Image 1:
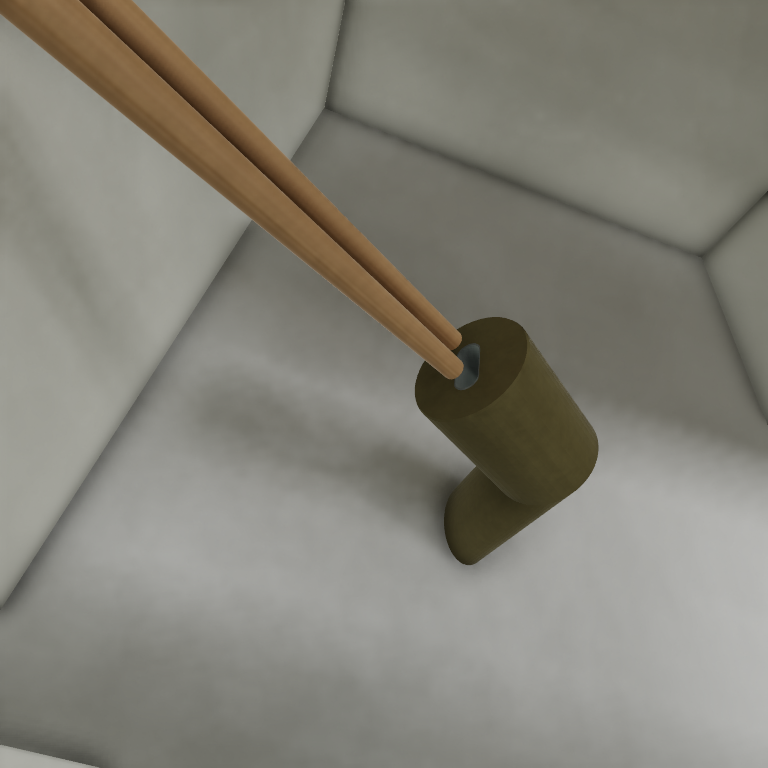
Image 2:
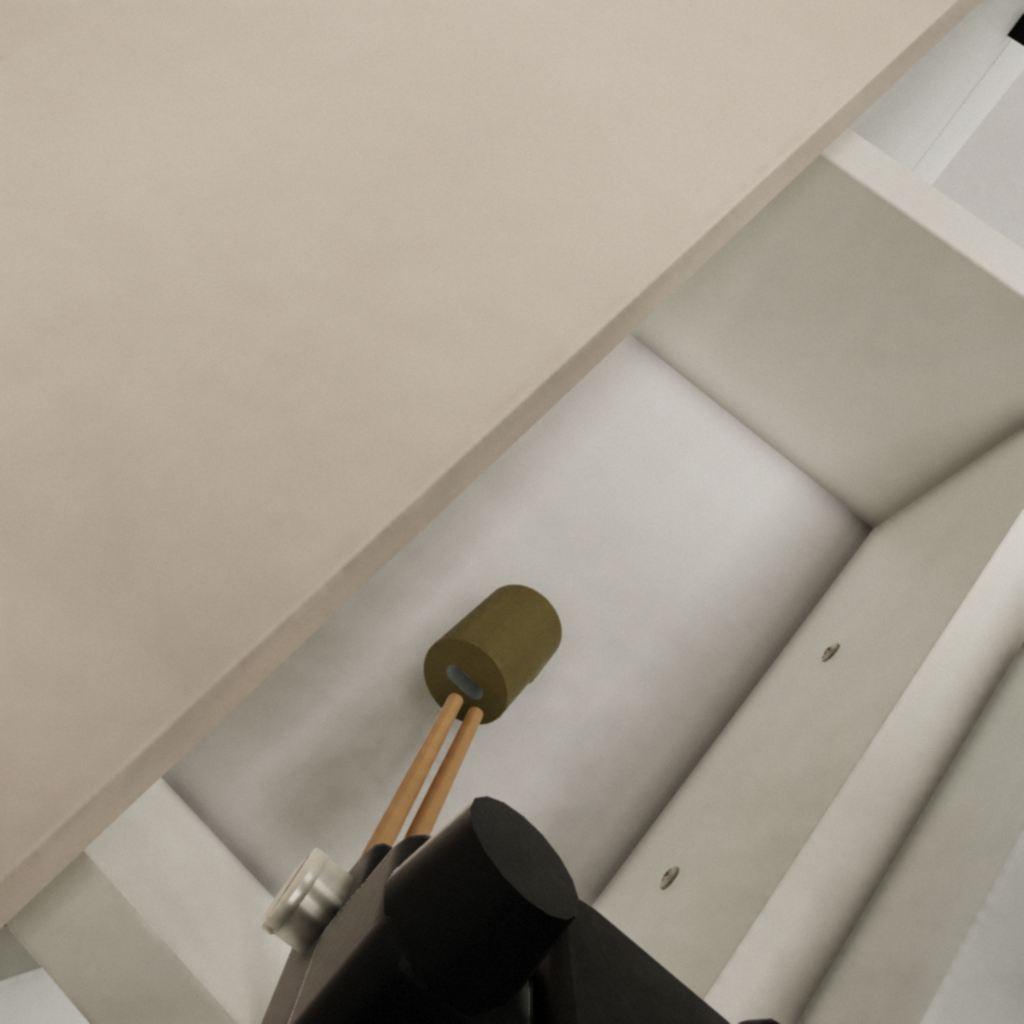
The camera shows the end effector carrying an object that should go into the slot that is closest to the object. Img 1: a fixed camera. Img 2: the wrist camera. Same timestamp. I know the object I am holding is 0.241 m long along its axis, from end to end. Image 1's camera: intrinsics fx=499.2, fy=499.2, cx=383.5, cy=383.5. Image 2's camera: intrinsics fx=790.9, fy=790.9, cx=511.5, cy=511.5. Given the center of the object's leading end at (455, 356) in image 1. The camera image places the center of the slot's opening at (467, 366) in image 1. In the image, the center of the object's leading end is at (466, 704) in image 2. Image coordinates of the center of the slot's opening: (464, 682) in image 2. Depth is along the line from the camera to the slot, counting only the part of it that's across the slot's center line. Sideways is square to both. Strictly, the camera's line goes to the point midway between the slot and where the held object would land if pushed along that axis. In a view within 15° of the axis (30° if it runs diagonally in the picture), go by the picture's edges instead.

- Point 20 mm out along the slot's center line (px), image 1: (419, 310)
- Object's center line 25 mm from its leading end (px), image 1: (387, 294)
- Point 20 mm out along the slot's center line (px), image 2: (430, 716)
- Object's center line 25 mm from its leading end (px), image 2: (438, 761)
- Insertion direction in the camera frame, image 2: [0.45, -0.32, 0.83]
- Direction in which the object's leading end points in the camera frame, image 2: [0.27, -0.43, 0.86]
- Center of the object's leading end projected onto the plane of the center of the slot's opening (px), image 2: (480, 689)
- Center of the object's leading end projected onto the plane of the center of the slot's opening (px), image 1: (475, 380)
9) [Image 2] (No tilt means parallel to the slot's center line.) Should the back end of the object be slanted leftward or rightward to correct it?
It should be slanted leftward.
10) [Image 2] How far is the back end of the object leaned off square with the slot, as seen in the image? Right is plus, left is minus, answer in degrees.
11.8°
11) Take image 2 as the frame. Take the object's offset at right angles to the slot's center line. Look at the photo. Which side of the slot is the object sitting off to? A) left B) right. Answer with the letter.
B
